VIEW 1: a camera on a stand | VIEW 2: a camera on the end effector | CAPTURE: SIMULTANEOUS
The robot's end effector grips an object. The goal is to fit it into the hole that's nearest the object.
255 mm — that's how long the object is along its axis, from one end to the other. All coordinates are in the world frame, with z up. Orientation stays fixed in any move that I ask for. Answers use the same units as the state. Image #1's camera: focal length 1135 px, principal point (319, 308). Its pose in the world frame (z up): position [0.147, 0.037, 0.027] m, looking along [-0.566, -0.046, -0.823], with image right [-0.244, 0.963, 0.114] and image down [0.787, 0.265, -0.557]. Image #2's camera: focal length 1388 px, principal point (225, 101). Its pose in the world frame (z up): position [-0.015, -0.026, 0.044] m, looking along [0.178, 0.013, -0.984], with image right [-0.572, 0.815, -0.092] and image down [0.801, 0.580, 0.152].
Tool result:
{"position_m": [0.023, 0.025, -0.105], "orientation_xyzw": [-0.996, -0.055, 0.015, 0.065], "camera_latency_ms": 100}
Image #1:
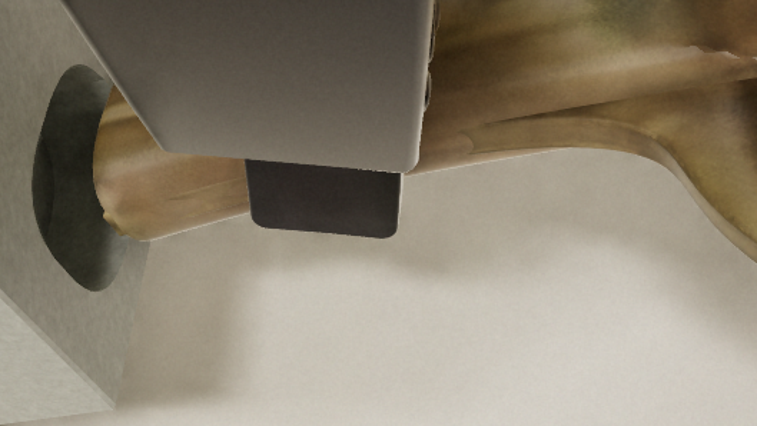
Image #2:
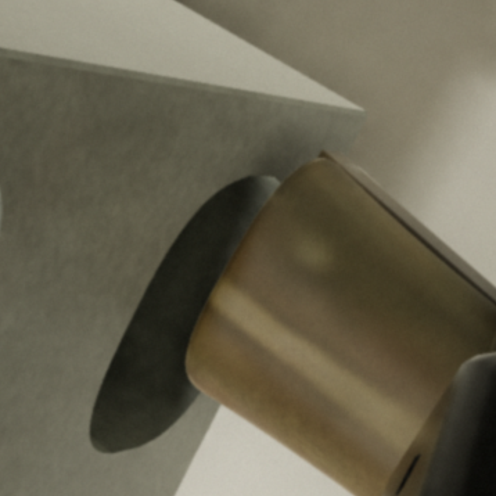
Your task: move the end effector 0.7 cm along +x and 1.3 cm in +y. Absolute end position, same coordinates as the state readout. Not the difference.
[0.030, 0.038, -0.105]
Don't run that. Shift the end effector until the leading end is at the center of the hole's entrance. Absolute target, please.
[0.032, 0.022, -0.102]
